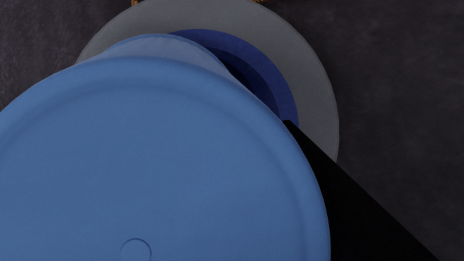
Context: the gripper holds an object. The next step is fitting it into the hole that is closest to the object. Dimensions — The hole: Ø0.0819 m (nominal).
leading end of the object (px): (157, 119)
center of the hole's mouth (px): (197, 128)
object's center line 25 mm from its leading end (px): (155, 131)
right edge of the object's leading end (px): (242, 119)
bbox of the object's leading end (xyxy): [72, 34, 242, 204]
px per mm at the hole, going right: 2.0
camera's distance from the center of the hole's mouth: 16.0 cm
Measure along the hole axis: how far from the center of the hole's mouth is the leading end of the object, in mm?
Unclear from nearly end-on: about 0 to 17 mm. A look from the side would settle it.
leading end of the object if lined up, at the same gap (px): (199, 132)
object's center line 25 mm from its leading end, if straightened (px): (154, 127)
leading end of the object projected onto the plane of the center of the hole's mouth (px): (158, 117)
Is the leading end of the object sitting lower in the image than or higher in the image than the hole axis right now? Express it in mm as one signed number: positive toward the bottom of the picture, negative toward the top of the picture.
-5.7
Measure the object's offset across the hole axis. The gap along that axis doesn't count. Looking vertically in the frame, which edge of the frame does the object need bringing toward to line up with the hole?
The bottom edge
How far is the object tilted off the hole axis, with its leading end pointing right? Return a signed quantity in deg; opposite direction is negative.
-1
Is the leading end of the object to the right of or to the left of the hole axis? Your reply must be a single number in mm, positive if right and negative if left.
-19.7
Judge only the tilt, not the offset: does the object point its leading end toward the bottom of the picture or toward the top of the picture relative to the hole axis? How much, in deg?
up, 3 deg
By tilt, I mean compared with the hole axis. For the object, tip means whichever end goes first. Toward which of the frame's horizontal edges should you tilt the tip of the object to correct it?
Toward the bottom edge
